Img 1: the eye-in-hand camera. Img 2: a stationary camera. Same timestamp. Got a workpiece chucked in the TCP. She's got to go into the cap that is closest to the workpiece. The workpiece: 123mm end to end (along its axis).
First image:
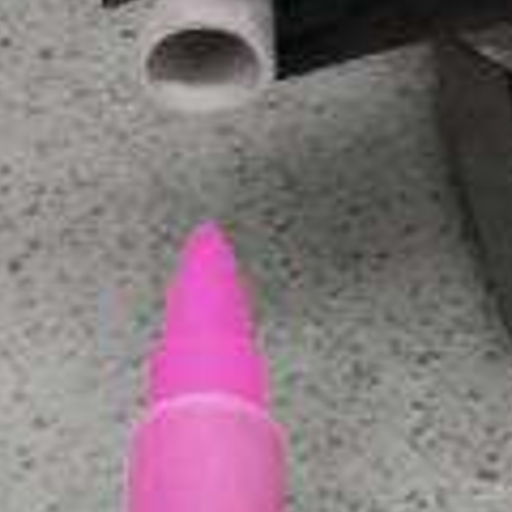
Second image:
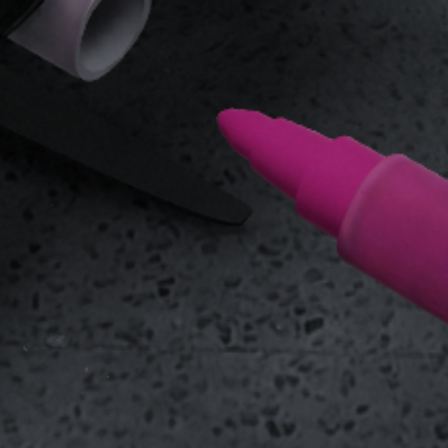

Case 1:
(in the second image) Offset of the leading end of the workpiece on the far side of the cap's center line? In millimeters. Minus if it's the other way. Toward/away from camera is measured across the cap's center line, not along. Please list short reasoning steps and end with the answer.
The second image: leading end at (219, 115), cap at (112, 26)
The first image: leading end at (206, 226), cap at (203, 68)
Let g be the gap along the axis, d the offset away from the second image's camera, and s the offset downward in the second image
s ≈ 3.1 mm
In the second image it looks 17.6 mm out along the axis: 0.87 g + 0.5 d = 17.6
In the first image it looks 0.4 mm across the axis (right is positive): 0.65 d - 0.76 s = 0.4
Solving: g = 17.8 mm, d = 4.2 mm
Answer: 4.2
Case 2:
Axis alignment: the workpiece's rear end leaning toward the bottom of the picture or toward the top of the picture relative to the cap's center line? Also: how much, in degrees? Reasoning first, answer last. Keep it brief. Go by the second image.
Leading end at (219, 115)
30 mm back along its center line: (406, 225)
If it were straight, that would be at (407, 222)
The difference has a component of 2.5 px toward the bottom of the picture
At about 8.24 px/mm, that's 2.5 / 8.24 = 0.3 mm
Its rear end leans asin(0.3 / 30) = 1° that way, so its leading end points toward the top of the picture
Answer: Down, 1°
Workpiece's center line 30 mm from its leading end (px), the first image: (204, 477)
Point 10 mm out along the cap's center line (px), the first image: (203, 137)
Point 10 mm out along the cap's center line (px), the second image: (171, 60)
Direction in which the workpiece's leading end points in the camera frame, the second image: [-0.70, -0.52, 0.50]
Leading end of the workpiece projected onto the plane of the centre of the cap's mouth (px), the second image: (114, 55)
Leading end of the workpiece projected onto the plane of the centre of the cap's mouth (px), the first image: (207, 101)
